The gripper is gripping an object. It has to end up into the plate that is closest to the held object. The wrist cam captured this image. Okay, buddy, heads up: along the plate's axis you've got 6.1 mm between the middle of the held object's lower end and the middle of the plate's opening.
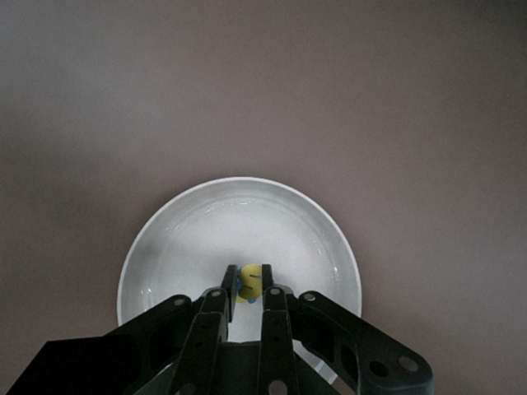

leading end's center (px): (251, 280)
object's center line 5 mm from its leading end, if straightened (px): (251, 282)
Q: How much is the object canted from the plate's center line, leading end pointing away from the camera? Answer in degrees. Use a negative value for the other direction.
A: 11
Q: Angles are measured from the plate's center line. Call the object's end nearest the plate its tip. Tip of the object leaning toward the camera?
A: No
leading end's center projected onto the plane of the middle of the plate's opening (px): (251, 278)
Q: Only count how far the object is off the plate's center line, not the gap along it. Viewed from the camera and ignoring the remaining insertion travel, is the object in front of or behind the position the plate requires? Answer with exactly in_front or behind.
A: in_front
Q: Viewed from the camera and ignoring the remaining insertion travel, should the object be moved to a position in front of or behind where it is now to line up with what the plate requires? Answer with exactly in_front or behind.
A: behind
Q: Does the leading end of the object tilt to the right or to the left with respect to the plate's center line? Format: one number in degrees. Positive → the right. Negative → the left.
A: 3
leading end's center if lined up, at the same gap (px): (241, 299)
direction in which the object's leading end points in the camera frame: [-0.01, 0.28, 0.96]
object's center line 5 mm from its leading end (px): (251, 281)
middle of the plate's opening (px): (241, 296)
